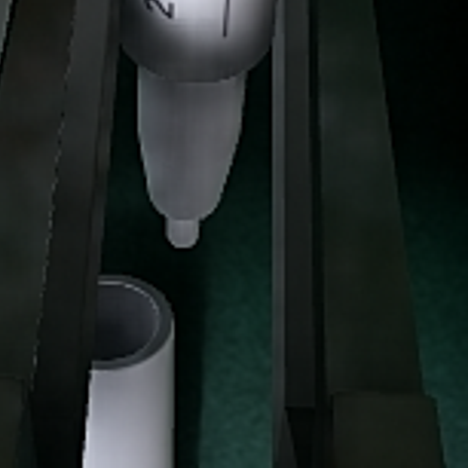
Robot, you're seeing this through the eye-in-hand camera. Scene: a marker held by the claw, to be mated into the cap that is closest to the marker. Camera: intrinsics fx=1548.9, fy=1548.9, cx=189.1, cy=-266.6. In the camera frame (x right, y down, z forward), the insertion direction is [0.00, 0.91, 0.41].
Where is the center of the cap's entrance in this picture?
[107, 320]
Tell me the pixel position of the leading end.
[182, 241]
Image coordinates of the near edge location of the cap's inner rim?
[107, 359]
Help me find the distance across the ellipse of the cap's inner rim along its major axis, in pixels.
101
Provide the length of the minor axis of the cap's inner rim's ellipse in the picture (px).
75
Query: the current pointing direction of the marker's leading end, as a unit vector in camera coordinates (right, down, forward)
[-0.04, 0.81, 0.59]
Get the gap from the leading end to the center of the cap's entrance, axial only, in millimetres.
16.2
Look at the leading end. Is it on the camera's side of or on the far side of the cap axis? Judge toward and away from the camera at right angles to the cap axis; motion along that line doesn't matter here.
Camera's side
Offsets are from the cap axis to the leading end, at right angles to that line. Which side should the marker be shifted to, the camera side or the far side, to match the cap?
The far side, 5.9 mm.
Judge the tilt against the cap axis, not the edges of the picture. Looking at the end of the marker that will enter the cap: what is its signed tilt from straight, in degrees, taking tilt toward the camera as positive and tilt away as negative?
-12°
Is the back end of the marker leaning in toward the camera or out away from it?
toward
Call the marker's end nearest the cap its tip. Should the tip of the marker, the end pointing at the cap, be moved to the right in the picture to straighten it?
Yes
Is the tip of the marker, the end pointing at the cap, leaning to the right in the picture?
No
